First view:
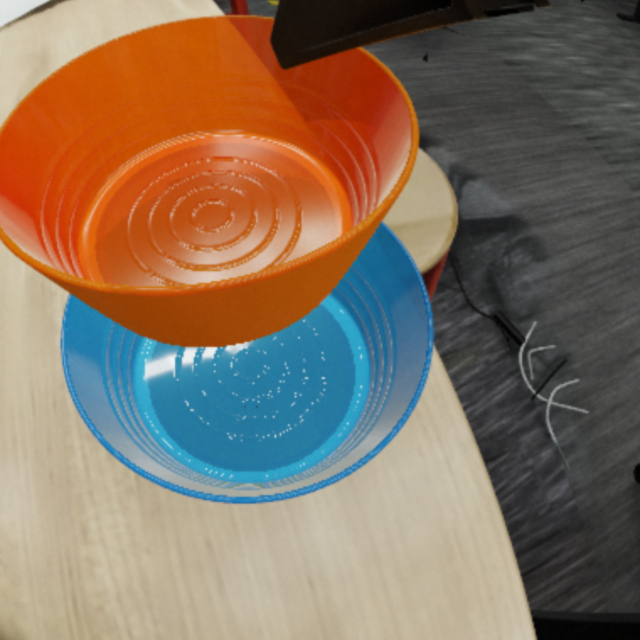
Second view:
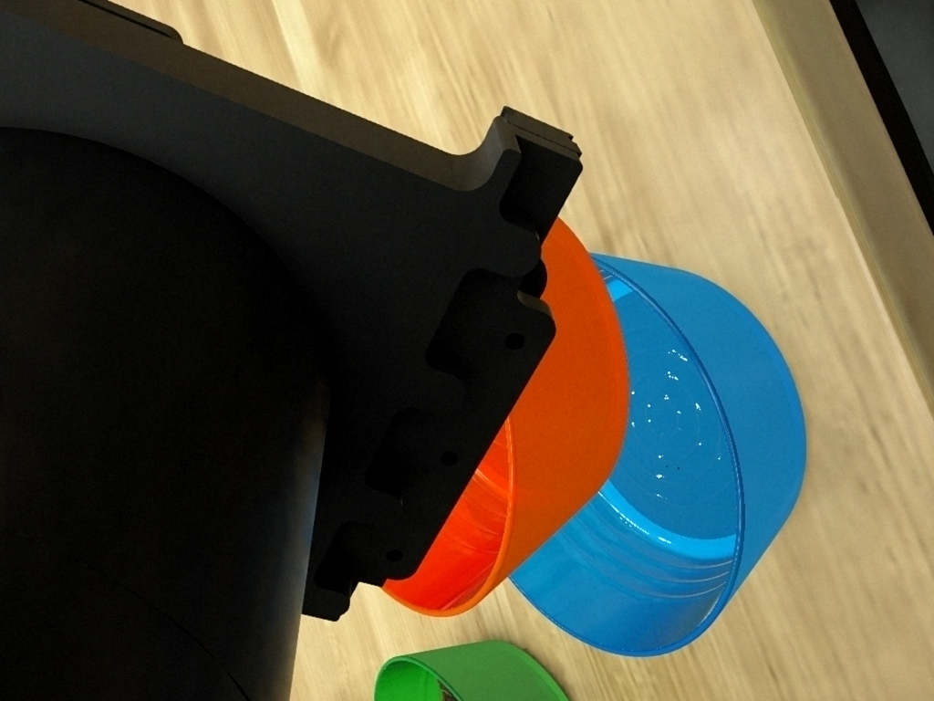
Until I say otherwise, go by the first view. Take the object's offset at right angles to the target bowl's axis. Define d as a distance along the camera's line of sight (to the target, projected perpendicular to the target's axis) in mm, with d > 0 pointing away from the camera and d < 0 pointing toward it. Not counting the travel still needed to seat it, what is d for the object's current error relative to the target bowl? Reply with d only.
32.0
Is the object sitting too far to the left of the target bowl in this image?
Yes
